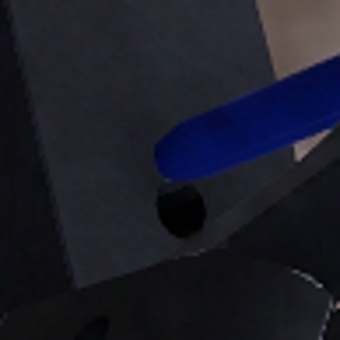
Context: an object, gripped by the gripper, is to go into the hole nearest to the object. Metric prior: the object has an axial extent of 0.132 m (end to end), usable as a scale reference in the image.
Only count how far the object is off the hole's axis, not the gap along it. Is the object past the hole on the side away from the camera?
No

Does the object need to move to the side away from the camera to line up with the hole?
Yes

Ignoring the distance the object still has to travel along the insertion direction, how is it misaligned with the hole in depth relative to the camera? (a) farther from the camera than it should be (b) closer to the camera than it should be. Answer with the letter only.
b

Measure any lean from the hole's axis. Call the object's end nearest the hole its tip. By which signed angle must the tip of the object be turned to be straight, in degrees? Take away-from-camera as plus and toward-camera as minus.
+7°

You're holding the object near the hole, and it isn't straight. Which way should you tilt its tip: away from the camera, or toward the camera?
away

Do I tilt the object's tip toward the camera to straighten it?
No.

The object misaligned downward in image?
No
